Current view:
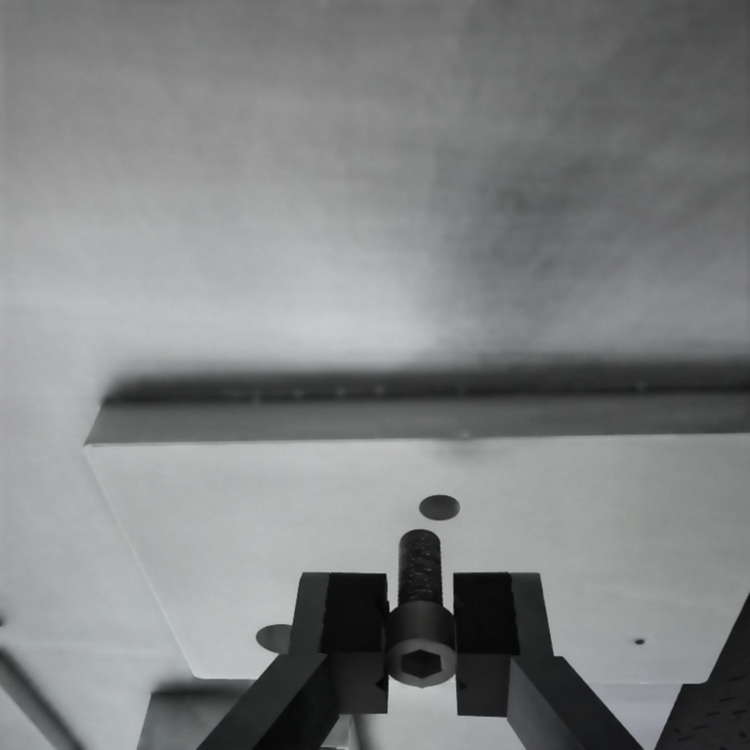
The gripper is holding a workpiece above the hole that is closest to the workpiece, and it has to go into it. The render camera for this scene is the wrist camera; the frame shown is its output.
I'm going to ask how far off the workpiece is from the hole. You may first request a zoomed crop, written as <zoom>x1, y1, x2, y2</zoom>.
<zoom>280, 390, 640, 750</zoom>
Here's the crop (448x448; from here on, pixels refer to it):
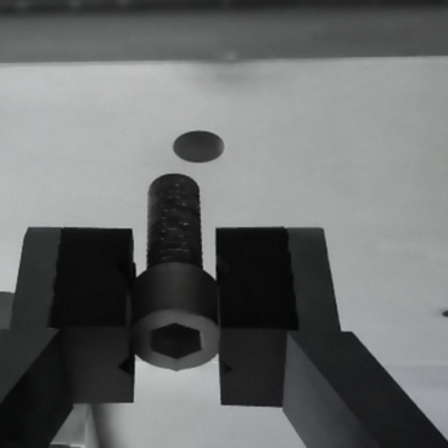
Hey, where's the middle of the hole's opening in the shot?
(199, 147)
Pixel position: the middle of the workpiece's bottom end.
(173, 189)
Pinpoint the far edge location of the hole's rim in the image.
(199, 162)
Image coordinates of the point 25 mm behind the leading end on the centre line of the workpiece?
(175, 320)
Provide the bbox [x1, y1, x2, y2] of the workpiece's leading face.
[147, 170, 199, 208]
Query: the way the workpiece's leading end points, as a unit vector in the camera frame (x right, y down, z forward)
[0.04, -0.52, 0.85]
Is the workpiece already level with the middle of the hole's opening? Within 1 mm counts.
no
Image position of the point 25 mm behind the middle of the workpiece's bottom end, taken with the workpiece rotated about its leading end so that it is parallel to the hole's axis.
(173, 339)
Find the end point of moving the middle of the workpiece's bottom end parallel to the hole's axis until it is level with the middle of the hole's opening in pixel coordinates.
(173, 114)
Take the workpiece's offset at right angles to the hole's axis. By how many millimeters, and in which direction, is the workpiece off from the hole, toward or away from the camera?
9.0 mm toward the camera
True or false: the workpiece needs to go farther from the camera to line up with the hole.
True
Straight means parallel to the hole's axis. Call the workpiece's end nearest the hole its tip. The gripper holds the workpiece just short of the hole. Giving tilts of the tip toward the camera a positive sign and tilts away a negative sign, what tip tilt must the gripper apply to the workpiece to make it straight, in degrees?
+10.4°
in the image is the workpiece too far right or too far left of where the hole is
too far left
